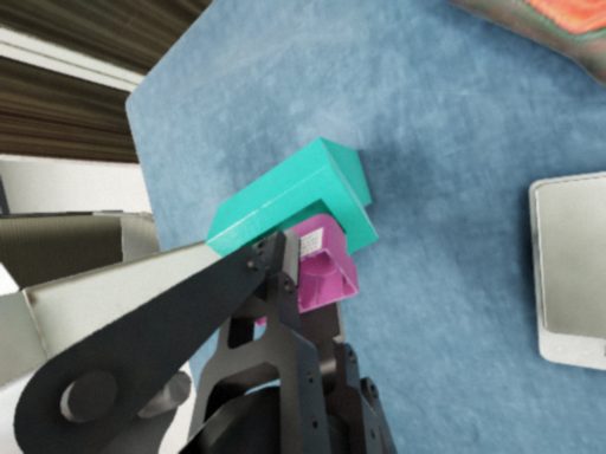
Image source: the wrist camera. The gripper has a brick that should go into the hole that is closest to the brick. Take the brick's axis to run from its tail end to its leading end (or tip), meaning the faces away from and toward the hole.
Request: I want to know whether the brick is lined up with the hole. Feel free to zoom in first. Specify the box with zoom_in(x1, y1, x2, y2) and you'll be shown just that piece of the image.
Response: zoom_in(190, 140, 390, 340)
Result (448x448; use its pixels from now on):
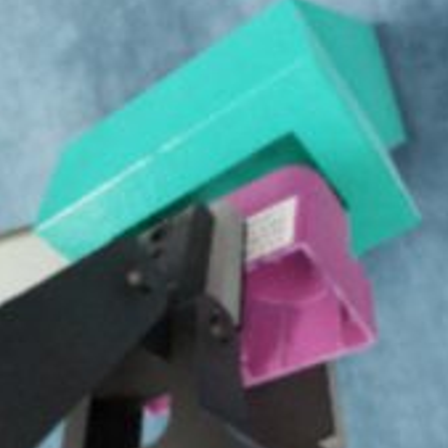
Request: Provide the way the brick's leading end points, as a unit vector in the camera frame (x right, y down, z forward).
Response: [0.11, -0.55, 0.83]
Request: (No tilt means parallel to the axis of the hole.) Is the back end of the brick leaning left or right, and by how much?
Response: Left, 10.1°
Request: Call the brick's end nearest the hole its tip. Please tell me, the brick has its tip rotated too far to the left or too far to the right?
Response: Too far to the right.
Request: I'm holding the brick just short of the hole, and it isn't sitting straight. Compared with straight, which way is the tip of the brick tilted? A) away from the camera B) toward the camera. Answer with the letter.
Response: A
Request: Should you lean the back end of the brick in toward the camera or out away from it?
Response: away
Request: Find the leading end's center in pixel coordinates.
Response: (239, 238)
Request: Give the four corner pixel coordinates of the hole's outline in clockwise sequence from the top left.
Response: (107, 240), (291, 129), (350, 208), (177, 301)
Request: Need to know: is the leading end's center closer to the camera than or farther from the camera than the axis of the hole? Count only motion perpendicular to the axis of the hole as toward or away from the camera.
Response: closer
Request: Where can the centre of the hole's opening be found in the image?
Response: (228, 224)
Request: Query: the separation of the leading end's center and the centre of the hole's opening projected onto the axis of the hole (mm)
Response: 10.3
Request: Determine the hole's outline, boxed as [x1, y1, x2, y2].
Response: [107, 129, 350, 301]
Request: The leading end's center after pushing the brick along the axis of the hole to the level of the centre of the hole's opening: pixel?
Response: (237, 214)
